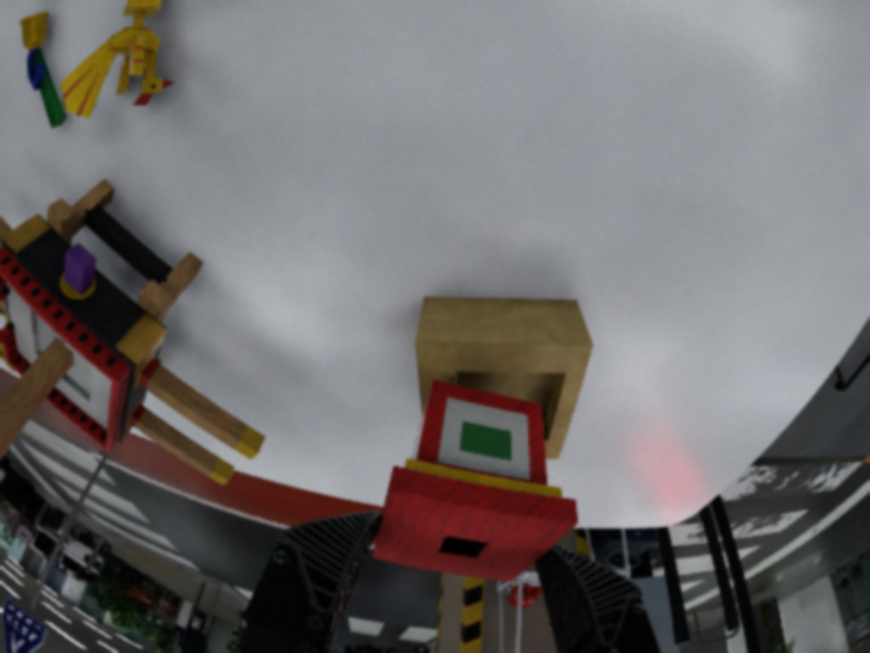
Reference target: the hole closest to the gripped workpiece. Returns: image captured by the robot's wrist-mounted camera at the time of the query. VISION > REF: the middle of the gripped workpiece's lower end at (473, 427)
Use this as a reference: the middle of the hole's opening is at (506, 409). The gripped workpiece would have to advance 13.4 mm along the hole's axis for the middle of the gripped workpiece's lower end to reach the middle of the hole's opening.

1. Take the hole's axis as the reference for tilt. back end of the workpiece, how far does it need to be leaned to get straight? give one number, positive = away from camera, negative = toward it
+2°
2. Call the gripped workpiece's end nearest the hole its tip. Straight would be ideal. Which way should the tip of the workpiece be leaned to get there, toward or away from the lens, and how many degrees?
Toward the lens, 2°
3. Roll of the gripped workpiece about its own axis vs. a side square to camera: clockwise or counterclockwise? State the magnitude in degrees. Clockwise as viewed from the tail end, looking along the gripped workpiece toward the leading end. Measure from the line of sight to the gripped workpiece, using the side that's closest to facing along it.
clockwise, 13°
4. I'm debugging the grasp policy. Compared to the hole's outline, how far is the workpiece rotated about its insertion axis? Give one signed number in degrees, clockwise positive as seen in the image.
14°
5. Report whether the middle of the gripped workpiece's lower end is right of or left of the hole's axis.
left
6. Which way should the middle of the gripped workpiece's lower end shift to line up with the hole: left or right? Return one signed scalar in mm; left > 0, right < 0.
-18
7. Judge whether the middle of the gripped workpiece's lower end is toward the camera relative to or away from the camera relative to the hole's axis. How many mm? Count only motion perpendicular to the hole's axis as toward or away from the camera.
toward, 2 mm
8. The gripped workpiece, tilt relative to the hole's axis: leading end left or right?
right
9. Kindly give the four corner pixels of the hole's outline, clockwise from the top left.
(455, 371), (566, 373), (548, 440), (455, 439)
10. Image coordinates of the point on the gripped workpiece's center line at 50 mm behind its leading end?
(465, 511)
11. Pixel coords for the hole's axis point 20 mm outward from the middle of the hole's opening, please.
(508, 438)
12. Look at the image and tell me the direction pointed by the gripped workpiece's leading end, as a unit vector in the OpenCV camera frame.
[0.13, -0.56, 0.82]
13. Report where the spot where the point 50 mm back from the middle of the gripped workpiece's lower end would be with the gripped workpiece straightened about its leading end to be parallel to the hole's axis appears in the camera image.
(470, 513)
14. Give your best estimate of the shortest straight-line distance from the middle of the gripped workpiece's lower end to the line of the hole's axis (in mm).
18 mm
